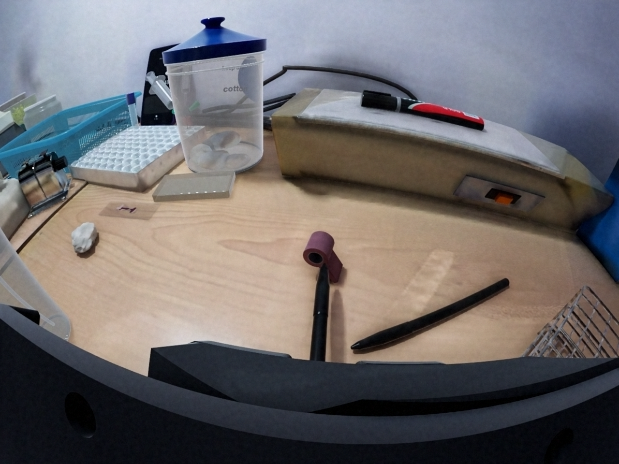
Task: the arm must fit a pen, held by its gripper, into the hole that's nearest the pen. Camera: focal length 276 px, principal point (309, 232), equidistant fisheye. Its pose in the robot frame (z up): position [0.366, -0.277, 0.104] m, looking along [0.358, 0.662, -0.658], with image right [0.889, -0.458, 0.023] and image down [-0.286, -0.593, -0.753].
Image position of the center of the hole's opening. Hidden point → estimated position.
(315, 258)

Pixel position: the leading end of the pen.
(324, 263)

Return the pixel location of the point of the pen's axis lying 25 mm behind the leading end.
(322, 293)

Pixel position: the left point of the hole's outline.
(308, 255)

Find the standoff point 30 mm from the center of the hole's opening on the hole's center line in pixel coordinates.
(301, 294)

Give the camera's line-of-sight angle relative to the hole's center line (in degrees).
48.0

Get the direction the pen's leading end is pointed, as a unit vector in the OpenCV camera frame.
[0.08, -0.60, 0.79]

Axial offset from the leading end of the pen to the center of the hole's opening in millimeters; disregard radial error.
2 mm

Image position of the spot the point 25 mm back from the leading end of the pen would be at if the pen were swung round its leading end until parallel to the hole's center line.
(313, 294)

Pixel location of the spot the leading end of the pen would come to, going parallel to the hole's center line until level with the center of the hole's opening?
(325, 261)

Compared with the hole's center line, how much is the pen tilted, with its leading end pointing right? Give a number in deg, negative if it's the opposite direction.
-11.1

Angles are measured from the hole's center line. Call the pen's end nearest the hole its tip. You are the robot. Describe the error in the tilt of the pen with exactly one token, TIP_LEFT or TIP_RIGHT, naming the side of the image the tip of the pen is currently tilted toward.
TIP_LEFT

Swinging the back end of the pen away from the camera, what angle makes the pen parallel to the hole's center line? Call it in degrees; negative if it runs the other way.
6.3

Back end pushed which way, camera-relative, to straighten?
Away from the camera.

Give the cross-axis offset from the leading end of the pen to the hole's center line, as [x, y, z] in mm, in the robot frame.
[-4.7, 4.6, 1.2]

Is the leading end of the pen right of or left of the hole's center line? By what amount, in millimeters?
7 mm right

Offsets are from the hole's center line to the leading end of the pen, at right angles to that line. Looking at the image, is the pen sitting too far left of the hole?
No

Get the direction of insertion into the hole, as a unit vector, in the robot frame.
[0.69, 0.72, 0.00]
